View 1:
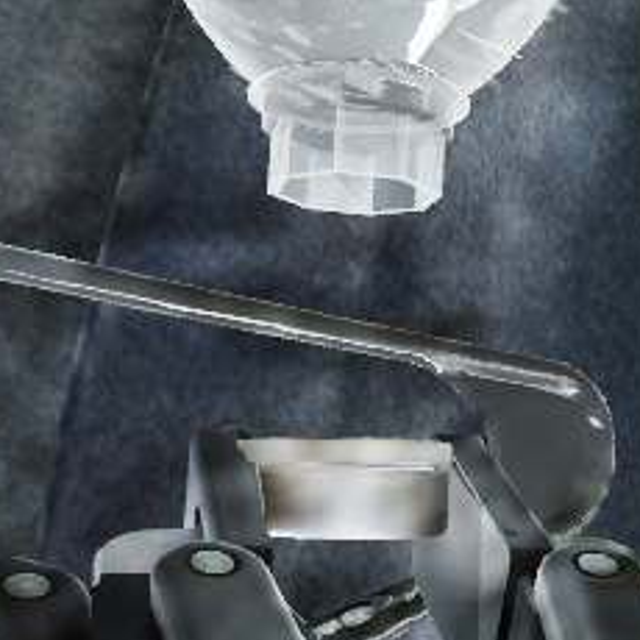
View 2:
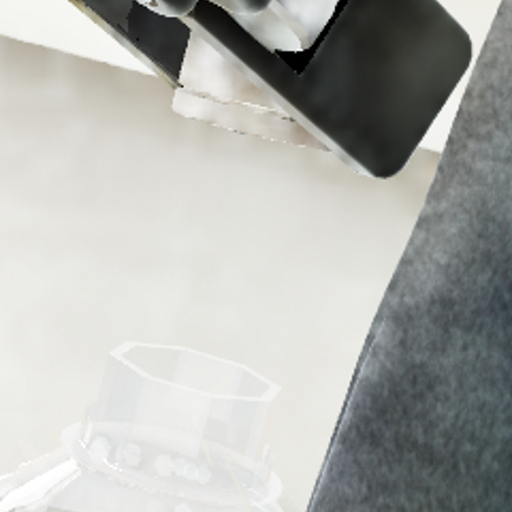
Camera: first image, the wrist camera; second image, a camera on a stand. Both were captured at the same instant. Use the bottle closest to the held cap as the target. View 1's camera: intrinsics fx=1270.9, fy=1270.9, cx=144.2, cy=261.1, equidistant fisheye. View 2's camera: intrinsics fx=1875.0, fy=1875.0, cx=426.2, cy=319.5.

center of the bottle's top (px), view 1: (353, 193)
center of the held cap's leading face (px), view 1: (341, 443)
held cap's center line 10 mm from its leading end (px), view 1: (340, 520)
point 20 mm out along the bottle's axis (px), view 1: (343, 346)
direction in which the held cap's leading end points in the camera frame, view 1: [0.03, -0.98, 0.19]
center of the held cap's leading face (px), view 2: (280, 134)
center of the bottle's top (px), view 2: (197, 371)
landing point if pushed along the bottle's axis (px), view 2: (217, 369)
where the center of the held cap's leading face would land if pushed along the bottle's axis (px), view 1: (358, 202)
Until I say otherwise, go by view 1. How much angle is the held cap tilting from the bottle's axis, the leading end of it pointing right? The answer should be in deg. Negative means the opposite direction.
-4
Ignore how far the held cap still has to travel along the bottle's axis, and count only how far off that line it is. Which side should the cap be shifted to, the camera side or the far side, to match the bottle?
The camera side, 4 mm.
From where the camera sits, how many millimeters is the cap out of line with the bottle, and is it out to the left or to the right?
1 mm, to the right
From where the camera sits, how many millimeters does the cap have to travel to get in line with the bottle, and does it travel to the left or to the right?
1 mm, to the left
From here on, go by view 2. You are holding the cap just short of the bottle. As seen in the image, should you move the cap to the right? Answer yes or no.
No
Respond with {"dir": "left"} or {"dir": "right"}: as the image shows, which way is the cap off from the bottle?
{"dir": "right"}
